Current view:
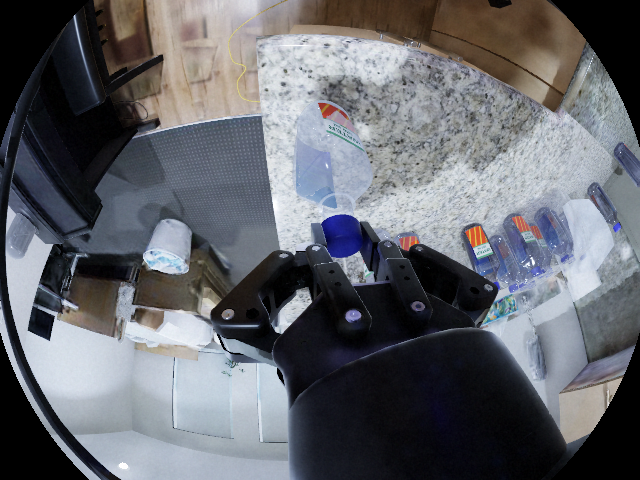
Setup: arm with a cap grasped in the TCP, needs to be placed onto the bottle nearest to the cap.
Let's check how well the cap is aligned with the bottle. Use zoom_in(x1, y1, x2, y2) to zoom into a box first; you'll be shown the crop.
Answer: zoom_in(280, 190, 380, 290)
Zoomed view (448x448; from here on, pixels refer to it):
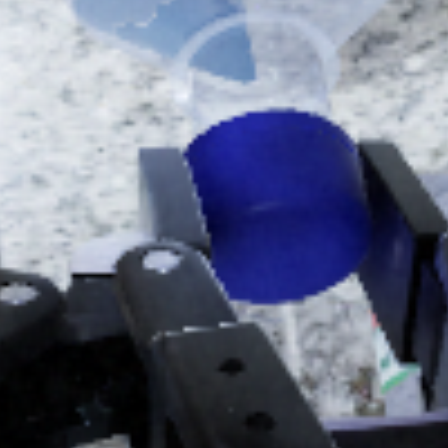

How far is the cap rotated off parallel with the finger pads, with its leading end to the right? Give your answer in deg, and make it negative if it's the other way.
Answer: 0

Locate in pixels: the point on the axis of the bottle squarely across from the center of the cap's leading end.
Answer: (268, 176)

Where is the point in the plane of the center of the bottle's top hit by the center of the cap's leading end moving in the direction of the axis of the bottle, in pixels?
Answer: (260, 131)

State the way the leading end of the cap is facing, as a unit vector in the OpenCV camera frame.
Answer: [-0.08, -0.79, 0.60]

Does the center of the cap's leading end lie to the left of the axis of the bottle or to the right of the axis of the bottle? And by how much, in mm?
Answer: 0 mm

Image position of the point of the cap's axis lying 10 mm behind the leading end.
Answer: (274, 217)

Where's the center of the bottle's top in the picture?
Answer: (262, 138)

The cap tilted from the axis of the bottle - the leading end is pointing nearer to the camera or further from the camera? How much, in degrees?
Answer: Further, 4 degrees

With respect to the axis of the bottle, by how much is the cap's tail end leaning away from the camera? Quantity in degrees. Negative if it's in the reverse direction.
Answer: -4

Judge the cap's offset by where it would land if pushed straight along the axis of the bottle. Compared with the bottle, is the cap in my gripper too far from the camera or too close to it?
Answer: It's too close to the camera.

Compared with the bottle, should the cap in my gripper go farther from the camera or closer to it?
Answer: It should go farther from the camera.

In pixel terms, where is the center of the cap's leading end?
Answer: (266, 170)
